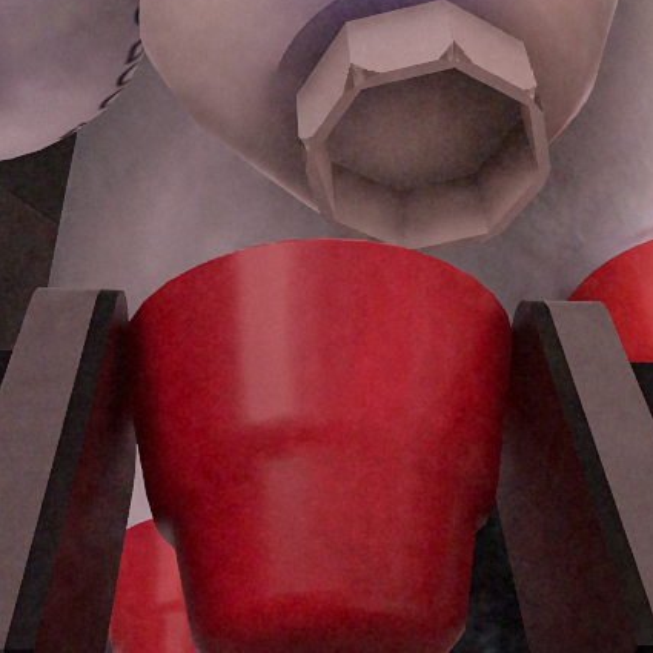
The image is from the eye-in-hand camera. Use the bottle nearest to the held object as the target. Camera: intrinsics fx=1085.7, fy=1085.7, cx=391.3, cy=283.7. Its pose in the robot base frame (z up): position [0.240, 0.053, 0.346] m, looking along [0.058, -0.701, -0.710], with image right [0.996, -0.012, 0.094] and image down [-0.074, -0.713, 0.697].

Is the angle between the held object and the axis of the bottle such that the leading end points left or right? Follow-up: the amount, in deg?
right, 2°

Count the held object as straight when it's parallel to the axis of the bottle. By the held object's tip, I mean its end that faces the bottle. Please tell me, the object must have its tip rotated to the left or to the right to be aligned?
To the left.

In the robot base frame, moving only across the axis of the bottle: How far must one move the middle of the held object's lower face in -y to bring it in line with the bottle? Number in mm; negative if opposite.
1.9

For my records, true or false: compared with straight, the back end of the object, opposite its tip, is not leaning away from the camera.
False

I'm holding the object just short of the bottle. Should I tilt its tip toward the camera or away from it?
Away from the camera.

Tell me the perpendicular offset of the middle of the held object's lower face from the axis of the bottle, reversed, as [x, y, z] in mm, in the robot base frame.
[13.4, -1.9, 0.0]

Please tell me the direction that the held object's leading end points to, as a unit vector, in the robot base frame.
[0.03, 0.17, -0.99]

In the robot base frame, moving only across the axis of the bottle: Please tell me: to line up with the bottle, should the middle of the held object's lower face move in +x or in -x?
+x

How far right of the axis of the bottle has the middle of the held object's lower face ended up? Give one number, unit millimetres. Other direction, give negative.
-13.2

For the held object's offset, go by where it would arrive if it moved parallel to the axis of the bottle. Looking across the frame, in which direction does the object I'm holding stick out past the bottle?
To the left.

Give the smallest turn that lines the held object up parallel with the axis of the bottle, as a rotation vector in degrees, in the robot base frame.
[-10, 2, 0]

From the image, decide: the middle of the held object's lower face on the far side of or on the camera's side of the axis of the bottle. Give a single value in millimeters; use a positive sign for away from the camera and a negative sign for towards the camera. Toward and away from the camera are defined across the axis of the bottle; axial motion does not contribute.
-2.9

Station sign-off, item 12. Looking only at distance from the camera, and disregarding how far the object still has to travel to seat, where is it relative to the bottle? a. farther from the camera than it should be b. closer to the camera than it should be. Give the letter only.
b

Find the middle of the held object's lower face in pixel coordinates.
(320, 350)

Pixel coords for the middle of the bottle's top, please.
(429, 166)

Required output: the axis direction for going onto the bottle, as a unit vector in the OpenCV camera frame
[-0.09, -0.70, 0.71]

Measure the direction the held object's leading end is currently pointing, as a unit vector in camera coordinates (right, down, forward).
[-0.07, -0.81, 0.59]

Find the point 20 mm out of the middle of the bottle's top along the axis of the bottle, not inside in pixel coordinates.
(453, 292)

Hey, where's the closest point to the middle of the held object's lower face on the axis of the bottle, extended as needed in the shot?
(465, 353)

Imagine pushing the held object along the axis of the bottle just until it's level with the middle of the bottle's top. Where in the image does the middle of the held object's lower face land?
(308, 160)
